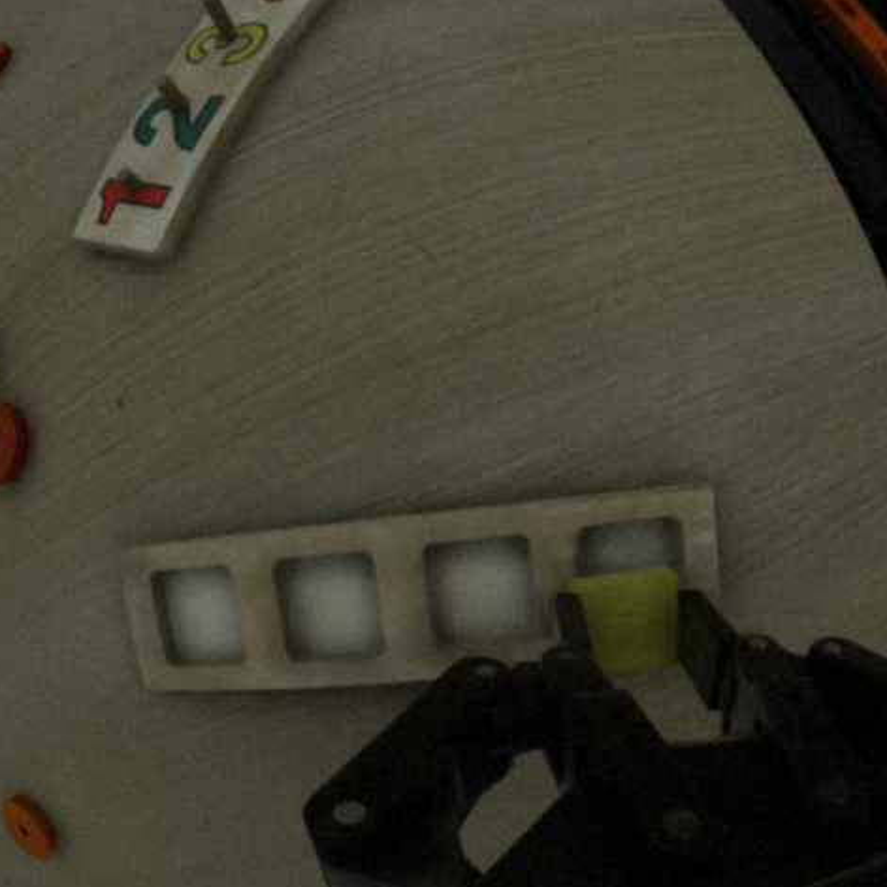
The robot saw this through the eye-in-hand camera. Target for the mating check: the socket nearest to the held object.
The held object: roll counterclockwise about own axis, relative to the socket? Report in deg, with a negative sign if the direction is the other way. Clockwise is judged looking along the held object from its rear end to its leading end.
0.5
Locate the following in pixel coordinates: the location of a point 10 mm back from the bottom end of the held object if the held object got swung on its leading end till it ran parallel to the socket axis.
[631, 624]
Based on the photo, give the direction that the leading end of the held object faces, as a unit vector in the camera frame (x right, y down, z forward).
[-0.04, -0.10, 0.99]
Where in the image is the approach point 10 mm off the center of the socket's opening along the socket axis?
[644, 580]
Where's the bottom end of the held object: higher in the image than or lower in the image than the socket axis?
lower
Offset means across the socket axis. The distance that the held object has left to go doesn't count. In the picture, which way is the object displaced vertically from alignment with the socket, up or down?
Down
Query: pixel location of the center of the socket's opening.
[635, 574]
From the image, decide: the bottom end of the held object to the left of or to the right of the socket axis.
left
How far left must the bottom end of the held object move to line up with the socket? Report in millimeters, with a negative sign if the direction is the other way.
-5.4
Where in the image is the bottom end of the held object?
[622, 616]
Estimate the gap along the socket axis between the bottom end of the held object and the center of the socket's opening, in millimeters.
5.5 mm
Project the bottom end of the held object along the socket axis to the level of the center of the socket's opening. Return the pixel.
[618, 612]
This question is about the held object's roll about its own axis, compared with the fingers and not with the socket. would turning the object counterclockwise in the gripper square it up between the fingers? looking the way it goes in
no
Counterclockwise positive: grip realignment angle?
-5.8°
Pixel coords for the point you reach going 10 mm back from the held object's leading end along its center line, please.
[629, 626]
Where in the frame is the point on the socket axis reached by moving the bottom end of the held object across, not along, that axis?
[640, 577]
